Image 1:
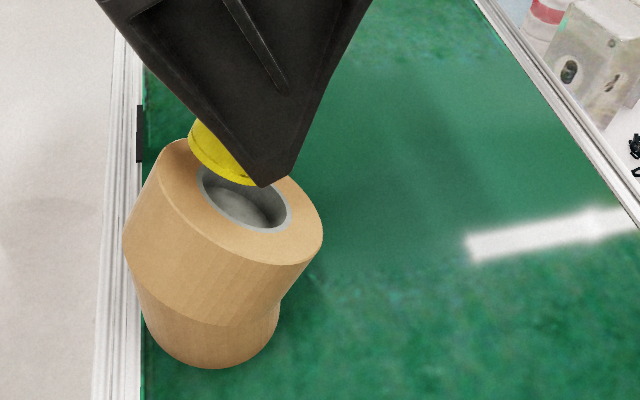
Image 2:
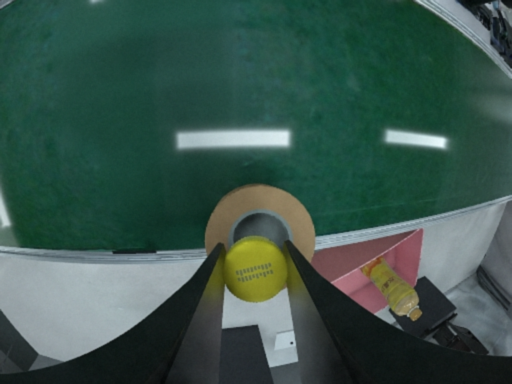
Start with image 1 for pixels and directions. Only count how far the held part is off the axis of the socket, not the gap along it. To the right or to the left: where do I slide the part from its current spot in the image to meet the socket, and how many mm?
To the right, 11.8 mm
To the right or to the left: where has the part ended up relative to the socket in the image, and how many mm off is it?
To the left, 11.8 mm
